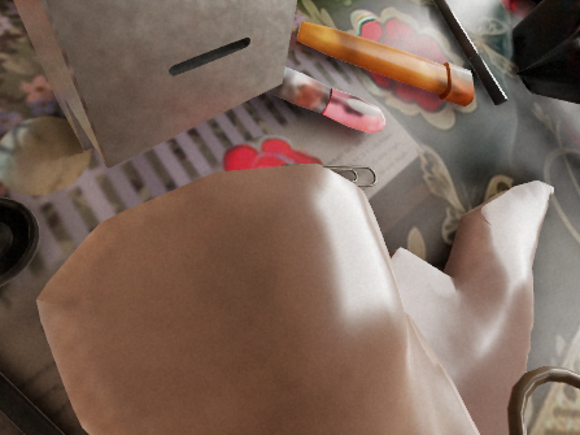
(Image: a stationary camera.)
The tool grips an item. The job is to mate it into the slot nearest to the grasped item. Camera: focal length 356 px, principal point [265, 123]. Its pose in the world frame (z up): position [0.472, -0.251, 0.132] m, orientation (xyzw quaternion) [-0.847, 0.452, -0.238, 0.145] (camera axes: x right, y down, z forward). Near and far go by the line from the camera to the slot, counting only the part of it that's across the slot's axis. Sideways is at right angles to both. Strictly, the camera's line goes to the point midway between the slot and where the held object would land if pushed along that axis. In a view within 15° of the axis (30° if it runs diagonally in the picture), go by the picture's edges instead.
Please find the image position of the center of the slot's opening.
[212, 55]

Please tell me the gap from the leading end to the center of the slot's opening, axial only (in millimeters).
72.1 mm

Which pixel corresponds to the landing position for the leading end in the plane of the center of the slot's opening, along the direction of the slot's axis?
[180, 49]

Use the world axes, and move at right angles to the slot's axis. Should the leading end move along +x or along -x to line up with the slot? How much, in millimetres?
+x, 6.6 mm

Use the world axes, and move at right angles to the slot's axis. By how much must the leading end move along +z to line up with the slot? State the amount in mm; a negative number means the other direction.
-4.7

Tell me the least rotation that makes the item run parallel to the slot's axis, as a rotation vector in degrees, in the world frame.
[2, -2, -3]

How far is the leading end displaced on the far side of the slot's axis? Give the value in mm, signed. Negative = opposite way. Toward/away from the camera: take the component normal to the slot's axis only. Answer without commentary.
-8.3

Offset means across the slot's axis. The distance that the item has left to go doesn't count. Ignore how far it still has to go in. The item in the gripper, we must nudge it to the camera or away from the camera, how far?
Away from the camera, 8.3 mm.

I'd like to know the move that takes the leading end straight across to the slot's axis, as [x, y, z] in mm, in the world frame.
[6.6, -4.4, -4.7]

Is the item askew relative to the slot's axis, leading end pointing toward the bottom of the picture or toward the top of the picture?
Down
